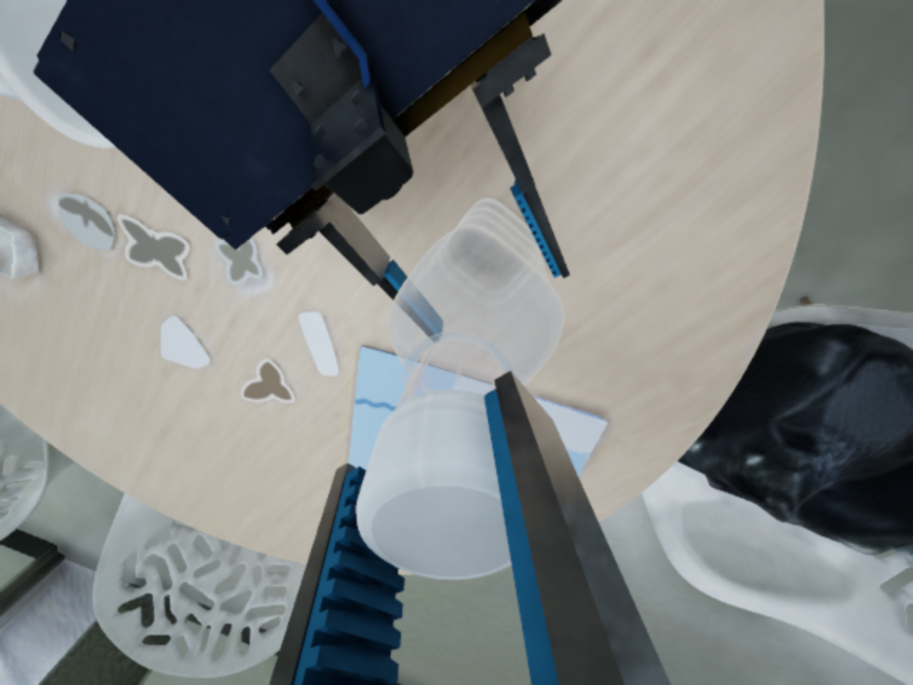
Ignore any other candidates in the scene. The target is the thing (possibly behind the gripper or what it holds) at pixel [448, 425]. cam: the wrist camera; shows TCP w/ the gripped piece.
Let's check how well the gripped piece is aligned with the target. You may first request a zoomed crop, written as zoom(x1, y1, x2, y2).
zoom(260, 340, 530, 610)
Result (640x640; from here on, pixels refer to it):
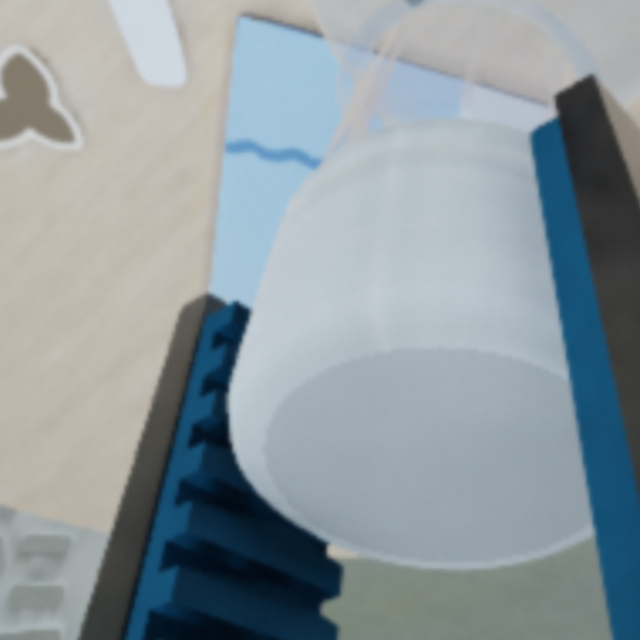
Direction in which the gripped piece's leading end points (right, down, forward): [0.03, -0.48, 0.88]

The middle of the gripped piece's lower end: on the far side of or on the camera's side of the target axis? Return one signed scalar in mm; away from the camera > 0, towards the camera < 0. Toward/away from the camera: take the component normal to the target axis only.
0
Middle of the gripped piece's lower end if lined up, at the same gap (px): [437, 239]

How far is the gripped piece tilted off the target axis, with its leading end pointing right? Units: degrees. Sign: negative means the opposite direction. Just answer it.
-7

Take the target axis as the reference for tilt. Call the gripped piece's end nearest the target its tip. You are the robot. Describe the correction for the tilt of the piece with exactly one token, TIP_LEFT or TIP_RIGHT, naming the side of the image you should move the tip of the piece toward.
TIP_RIGHT
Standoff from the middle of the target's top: 5 mm
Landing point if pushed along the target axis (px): [462, 205]
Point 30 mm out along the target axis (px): [375, 504]
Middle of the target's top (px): [445, 204]
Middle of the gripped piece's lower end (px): [455, 241]
